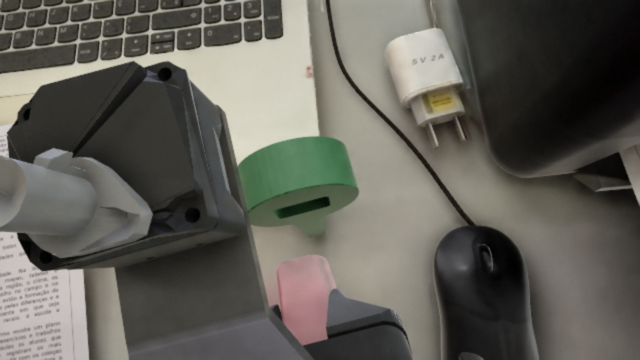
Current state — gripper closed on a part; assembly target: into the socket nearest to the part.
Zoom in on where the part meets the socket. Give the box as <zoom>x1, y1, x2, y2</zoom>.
<zoom>190, 110, 440, 360</zoom>
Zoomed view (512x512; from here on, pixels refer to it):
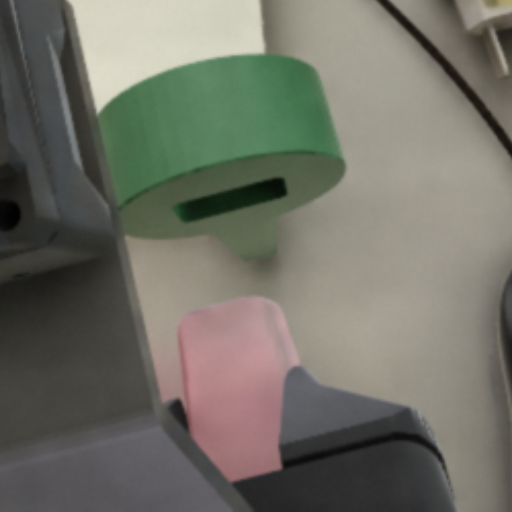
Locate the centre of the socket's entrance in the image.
[231, 200]
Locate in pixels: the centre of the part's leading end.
[226, 304]
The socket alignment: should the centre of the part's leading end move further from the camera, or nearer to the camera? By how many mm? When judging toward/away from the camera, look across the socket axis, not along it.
0.6 mm further
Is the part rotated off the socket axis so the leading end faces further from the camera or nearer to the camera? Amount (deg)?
1° nearer
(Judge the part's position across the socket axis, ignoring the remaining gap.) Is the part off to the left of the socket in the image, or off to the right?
It's off to the left.
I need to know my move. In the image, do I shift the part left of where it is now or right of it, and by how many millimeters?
Right of it, 6.9 mm
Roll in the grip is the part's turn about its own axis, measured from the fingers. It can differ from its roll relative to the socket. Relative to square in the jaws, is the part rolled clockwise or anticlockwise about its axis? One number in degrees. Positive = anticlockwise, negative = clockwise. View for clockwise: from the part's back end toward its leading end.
6
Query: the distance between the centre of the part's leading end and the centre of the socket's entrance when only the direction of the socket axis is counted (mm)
24.2
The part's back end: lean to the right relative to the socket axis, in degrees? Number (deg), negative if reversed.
0
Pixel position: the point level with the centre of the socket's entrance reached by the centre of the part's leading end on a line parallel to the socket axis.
[203, 206]
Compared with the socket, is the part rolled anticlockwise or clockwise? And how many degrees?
9° anticlockwise
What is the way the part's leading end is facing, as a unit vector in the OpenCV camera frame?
[-0.24, -0.92, 0.31]
